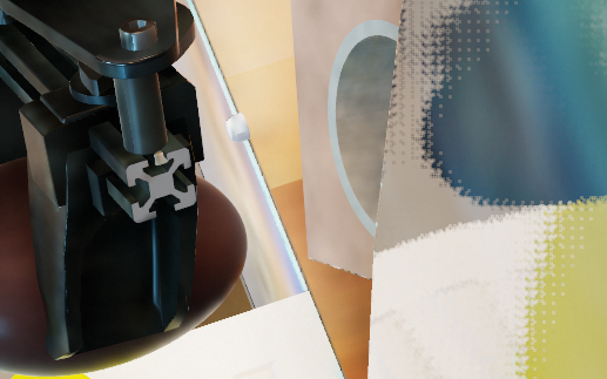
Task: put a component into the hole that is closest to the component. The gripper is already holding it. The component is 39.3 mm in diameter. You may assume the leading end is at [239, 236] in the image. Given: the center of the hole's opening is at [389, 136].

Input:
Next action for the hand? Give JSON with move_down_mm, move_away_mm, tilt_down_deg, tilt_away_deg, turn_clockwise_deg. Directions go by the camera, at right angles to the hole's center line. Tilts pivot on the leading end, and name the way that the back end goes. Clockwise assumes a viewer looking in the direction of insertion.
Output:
{"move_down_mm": -13.2, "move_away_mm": 13.2, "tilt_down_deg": 2, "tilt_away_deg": 2, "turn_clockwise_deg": 0}
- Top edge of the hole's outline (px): [369, 36]
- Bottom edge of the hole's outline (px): [408, 237]
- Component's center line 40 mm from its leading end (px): [40, 267]
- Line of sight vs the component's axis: 61°
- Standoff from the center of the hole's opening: 43.5 mm
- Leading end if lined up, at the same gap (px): [194, 172]
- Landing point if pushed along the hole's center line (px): [436, 196]
